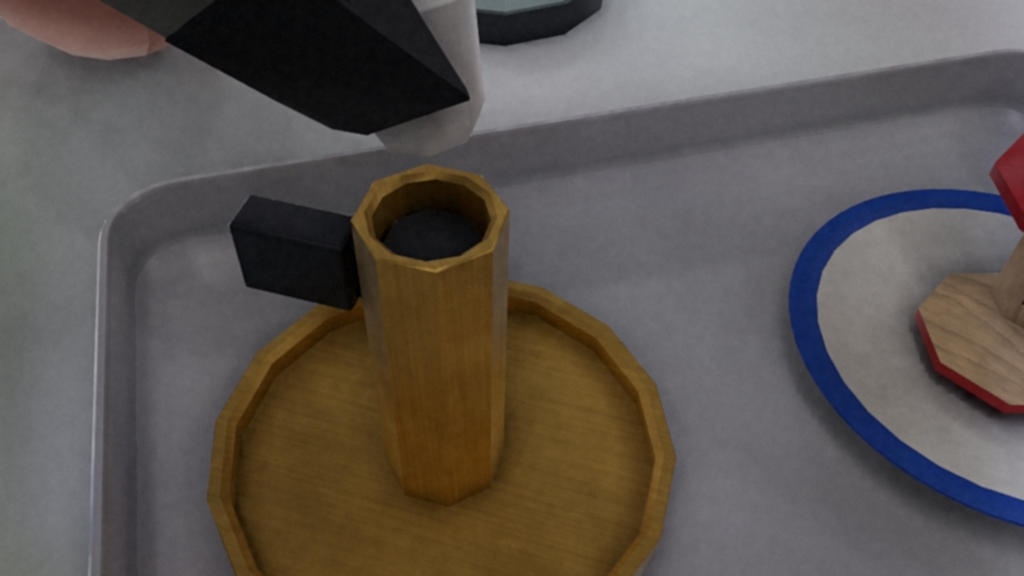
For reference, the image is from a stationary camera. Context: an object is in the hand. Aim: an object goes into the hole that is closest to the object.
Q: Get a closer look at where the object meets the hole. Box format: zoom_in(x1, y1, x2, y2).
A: zoom_in(260, 50, 570, 360)
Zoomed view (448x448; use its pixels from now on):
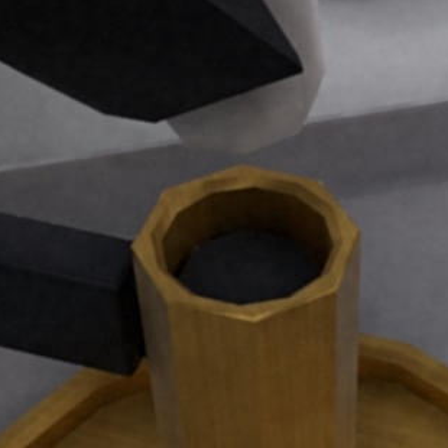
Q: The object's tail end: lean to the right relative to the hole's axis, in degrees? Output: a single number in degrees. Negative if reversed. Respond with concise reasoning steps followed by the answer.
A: Lower end at [239, 108]
10 mm back along its center line: [225, 20]
If it were straight, that would be at [234, 21]
The difference has a component of 8.9 px to the left
At about 10.82 px/mm, that's 8.9 / 10.82 = 0.8 mm
Its tail end leans asin(0.8 / 10) = 5° that way, so its lower end points to the right
Answer: -5
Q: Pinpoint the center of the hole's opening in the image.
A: [247, 236]
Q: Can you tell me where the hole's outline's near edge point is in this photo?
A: [251, 301]
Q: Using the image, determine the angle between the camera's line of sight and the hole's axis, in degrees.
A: 47°
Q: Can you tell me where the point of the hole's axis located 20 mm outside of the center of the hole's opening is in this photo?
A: [238, 85]
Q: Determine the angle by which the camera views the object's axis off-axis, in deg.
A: 54°
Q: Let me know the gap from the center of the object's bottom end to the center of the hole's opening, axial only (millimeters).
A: 17.5 mm
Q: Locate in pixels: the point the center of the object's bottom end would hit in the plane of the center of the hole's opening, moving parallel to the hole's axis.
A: [247, 239]
